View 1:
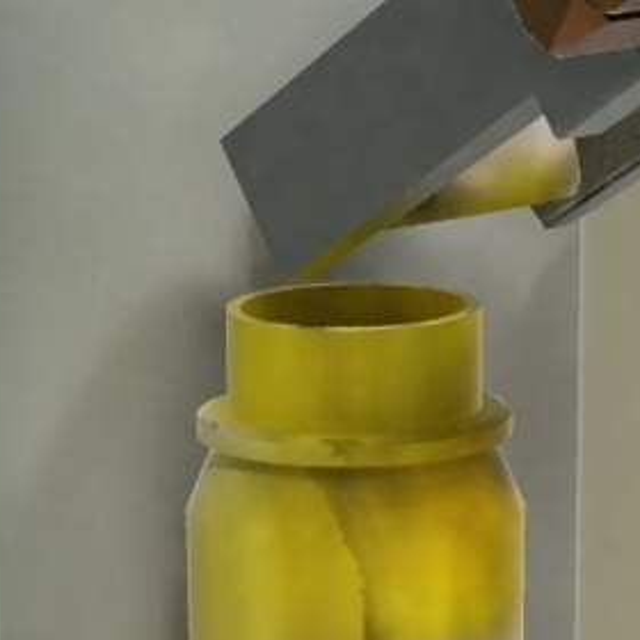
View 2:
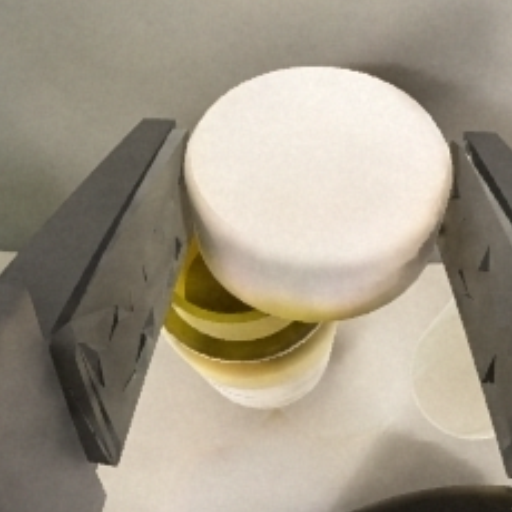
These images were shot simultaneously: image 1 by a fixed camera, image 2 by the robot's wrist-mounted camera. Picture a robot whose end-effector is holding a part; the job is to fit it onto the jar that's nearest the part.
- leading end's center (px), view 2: (315, 219)

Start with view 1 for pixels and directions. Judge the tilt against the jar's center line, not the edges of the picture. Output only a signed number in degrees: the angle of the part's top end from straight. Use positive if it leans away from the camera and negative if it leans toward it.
8
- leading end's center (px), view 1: (430, 217)
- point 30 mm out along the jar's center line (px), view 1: (351, 2)
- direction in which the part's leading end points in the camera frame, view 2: [-0.03, 0.70, 0.71]
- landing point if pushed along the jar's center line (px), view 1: (430, 288)
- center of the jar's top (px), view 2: (232, 236)
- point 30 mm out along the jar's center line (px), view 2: (199, 111)
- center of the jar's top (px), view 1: (353, 305)

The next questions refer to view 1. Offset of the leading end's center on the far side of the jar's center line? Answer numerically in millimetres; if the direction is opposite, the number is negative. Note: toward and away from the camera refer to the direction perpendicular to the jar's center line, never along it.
9

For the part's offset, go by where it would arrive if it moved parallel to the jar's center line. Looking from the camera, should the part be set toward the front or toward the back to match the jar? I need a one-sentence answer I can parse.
It should be set toward the front.
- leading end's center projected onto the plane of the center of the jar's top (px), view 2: (314, 241)
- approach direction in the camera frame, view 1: [0.03, 0.94, 0.34]
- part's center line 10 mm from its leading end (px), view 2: (318, 168)

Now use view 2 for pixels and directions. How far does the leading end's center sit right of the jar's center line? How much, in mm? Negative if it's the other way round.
12

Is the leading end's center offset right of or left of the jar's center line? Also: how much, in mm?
12 mm right

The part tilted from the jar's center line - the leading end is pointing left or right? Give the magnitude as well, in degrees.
2 degrees left

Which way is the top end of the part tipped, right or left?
It's tipped right.
